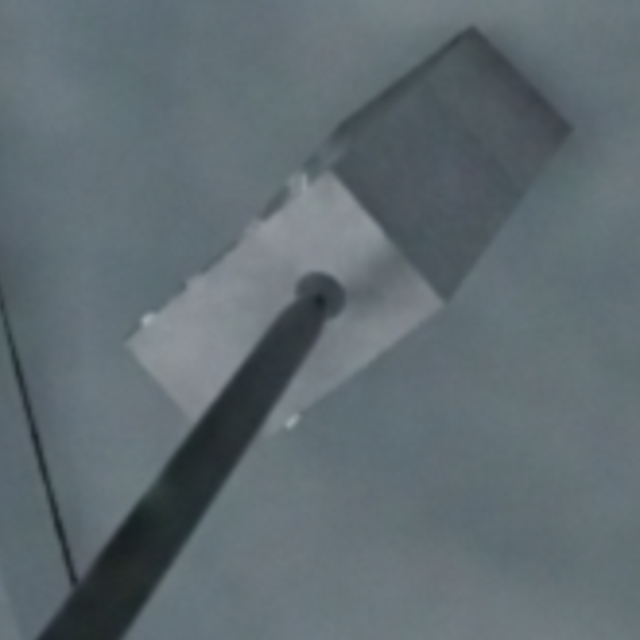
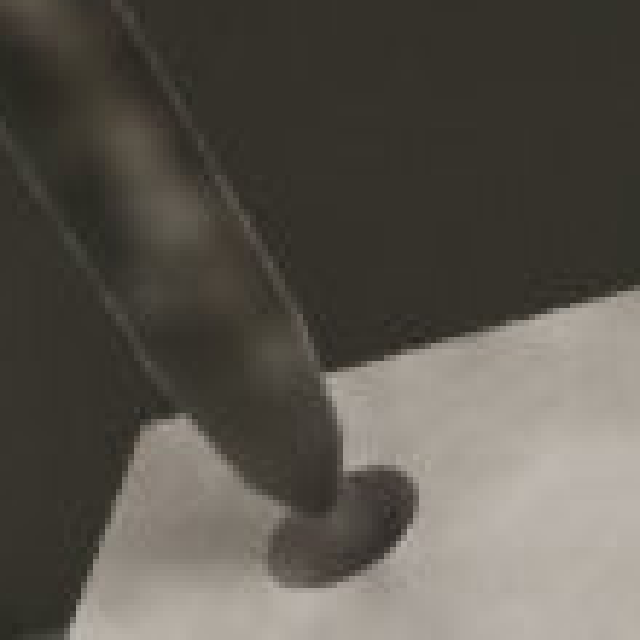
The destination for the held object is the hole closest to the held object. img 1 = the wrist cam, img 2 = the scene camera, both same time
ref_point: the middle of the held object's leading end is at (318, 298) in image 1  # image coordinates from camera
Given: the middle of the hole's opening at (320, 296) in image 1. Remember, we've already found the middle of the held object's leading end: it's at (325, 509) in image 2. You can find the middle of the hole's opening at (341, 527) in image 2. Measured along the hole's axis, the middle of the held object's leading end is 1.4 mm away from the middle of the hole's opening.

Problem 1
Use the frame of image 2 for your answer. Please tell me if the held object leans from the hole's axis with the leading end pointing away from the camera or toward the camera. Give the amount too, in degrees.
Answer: toward, 3°
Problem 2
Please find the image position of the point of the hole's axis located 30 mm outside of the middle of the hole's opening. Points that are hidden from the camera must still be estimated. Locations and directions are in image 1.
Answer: (254, 369)
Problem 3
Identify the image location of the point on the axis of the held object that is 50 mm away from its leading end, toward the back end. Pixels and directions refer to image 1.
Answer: (216, 444)
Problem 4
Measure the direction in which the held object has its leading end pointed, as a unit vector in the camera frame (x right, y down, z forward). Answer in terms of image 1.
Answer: [0.21, -0.32, 0.92]
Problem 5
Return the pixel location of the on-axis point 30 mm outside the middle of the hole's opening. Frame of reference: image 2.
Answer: (44, 65)
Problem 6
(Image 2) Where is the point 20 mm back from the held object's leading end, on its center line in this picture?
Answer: (137, 197)
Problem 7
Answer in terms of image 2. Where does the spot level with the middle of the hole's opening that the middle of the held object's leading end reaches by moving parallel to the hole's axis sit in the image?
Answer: (338, 528)
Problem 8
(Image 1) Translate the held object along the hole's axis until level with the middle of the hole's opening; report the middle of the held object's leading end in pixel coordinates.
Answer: (321, 295)
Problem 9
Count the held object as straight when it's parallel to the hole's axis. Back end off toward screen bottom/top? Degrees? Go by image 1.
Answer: Toward screen bottom, 2°
